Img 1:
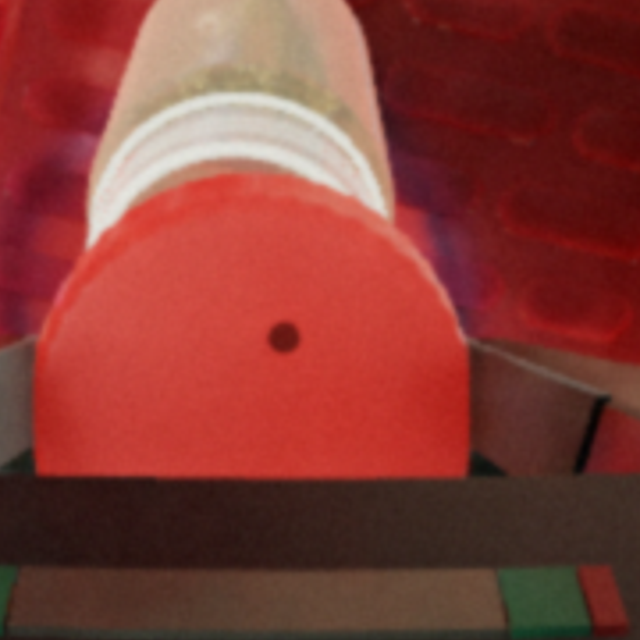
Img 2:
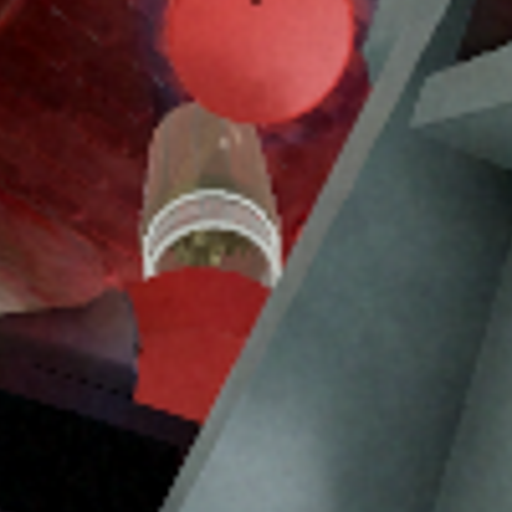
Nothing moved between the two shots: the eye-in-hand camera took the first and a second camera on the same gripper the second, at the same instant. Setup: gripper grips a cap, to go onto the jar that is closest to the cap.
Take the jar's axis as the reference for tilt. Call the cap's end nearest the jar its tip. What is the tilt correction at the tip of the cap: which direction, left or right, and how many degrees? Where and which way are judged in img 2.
Left, 6°

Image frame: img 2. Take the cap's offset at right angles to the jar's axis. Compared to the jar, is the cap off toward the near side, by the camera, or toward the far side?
Toward the near side, 0.8 mm.

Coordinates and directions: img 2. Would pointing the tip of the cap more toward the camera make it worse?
Yes

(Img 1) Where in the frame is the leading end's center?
[252, 382]

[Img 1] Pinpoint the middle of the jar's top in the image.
[234, 285]

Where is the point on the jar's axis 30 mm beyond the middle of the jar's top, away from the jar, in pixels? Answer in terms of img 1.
[225, 398]

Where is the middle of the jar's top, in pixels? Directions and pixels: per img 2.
[212, 283]

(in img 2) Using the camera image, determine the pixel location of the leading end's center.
[205, 340]

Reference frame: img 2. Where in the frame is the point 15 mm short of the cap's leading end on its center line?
[199, 393]

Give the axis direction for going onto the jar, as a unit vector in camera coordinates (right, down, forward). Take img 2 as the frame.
[0.00, -0.42, 0.91]

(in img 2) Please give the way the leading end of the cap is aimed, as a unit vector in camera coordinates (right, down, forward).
[0.10, -0.59, 0.80]

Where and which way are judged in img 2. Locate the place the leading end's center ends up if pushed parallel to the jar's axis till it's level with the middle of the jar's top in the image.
[203, 280]

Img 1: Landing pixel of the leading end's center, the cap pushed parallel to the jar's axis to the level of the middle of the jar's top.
[256, 282]
